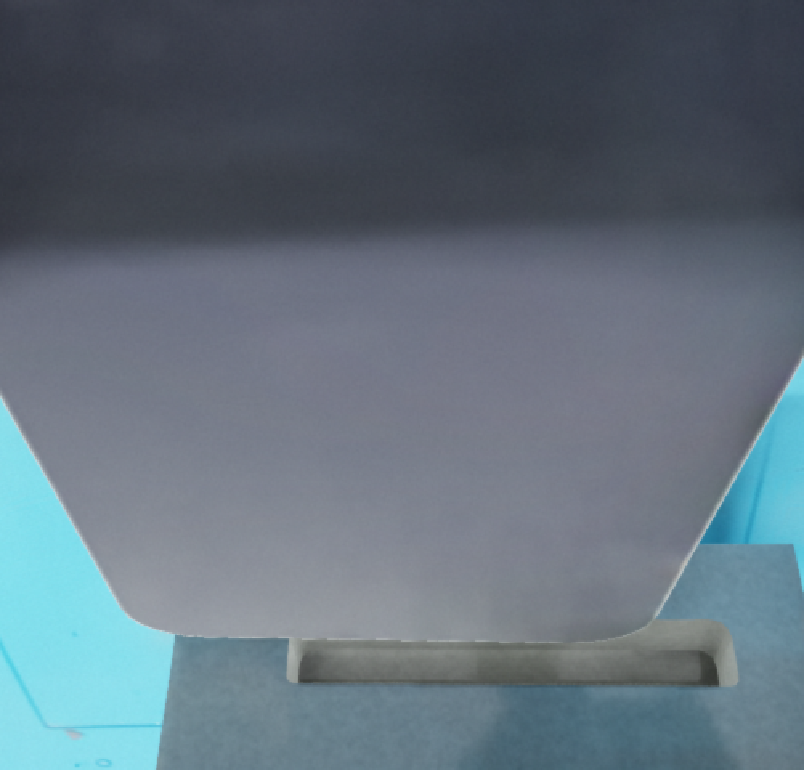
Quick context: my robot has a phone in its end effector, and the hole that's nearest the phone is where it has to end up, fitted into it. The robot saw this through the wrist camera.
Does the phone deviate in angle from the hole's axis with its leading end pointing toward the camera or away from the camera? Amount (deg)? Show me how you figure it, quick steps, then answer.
If it were straight, the phone would be seen about 24° from end-on
It's seen about 21° from end-on
Its rear end leans 24 - 21 = 3° toward the camera, so its leading end points away from the camera
Answer: away, 3 deg

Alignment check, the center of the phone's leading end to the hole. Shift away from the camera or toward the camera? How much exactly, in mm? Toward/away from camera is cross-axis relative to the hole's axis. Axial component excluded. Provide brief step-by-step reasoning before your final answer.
Leading end at (388, 610), hole at (507, 651)
Gap along the axis ≈ 27.8 mm
Pushed straight in, it lands at (398, 678)
Its miss has a component of 25.6 px toward the camera
Scale that way ≈ 5.8 px/mm
Offset = 25.6 / 5.8 = 4.4 mm
Answer: away, 4.4 mm

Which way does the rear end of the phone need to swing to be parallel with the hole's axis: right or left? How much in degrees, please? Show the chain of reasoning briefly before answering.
Leading end at (388, 610)
50 mm back along its center line: (386, 436)
If it were straight, that would be at (360, 422)
The difference has a component of 26.1 px right
At about 9.35 px/mm, that's 26.1 / 9.35 = 2.8 mm
Its rear end leans asin(2.8 / 50) = 3° that way, so its leading end points left
Answer: left, 3 deg

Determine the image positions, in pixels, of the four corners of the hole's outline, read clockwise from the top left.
(290, 619), (729, 619), (740, 686), (285, 683)

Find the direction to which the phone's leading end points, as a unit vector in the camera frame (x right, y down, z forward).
[0.02, 0.55, 0.84]

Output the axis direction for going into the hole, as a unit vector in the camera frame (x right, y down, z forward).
[0.07, 0.58, 0.81]
